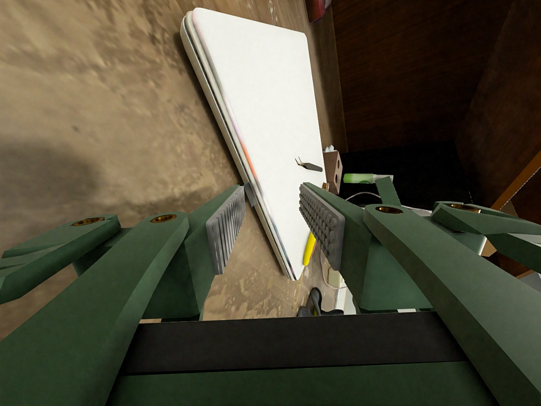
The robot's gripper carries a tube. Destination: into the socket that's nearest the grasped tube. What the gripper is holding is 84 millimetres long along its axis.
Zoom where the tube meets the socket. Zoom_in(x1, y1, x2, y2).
zoom_in(300, 110, 400, 210)
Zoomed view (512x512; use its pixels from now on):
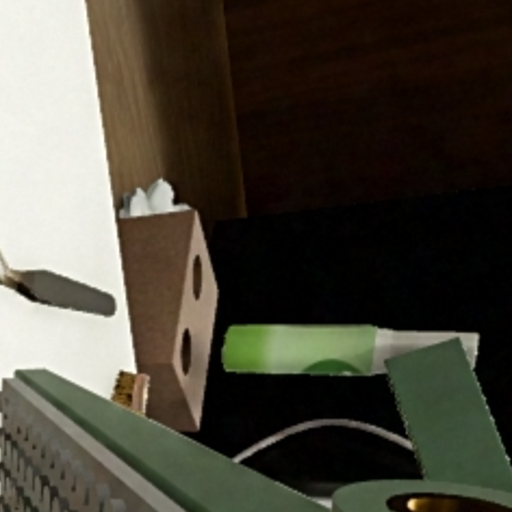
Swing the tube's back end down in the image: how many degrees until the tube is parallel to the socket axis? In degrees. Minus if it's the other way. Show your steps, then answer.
Leading end at (226, 348)
50 mm back along its center line: (366, 351)
If it were straight, that would be at (367, 343)
The difference has a component of 8.6 px down in the image
At about 2.61 px/mm, that's 8.6 / 2.61 = 3.3 mm
Its back end leans asin(3.3 / 50) = 4° that way, so its leading end points up in the image
Answer: -4
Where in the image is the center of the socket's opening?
(186, 351)
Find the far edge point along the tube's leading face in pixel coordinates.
(230, 348)
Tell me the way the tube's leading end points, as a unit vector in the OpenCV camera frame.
[-0.82, -0.11, 0.55]
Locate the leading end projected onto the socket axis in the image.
(228, 350)
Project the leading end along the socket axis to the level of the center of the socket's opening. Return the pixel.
(184, 350)
